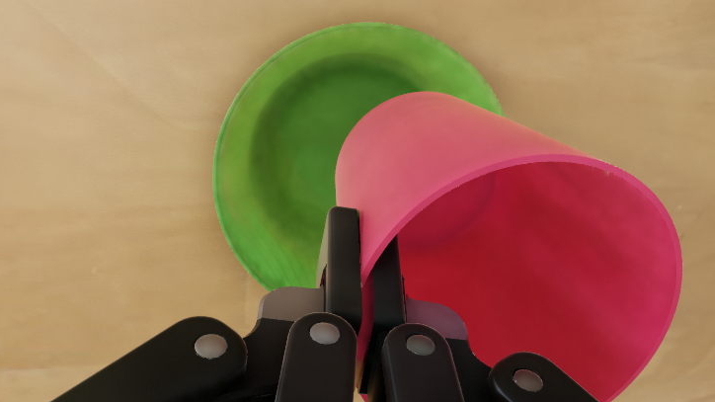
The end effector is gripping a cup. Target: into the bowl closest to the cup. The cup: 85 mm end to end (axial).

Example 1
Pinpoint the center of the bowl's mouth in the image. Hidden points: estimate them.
(366, 180)
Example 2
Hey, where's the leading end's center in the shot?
(417, 173)
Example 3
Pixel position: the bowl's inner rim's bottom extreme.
(366, 318)
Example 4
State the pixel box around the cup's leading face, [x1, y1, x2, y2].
[334, 90, 497, 247]
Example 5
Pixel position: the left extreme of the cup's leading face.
(334, 177)
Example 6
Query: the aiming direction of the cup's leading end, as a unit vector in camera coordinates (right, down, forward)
[-0.18, -0.43, 0.89]
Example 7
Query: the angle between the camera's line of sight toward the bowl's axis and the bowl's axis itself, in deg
14.4°
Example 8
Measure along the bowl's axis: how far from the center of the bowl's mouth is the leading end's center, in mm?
Unclear when looking along the axis: about 30 to 57 mm. A look from the side would settle it.
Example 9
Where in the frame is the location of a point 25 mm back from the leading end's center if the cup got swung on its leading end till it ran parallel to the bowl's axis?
(434, 190)
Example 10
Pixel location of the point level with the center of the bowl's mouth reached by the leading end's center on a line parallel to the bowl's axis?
(398, 154)
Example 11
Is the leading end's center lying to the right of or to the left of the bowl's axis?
right
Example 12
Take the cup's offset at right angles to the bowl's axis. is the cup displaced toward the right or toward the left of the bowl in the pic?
toward the right
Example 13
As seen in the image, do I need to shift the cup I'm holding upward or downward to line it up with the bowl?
downward
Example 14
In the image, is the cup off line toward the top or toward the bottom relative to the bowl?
Toward the top
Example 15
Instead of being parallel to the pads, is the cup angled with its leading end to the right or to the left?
left
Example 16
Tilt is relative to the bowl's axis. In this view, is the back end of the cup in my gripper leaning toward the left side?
No
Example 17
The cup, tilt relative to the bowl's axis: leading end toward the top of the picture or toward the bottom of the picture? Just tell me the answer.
up
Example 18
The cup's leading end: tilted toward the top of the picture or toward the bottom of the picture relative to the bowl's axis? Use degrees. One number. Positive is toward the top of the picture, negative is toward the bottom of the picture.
10.2
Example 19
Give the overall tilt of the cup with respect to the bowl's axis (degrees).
11.0°
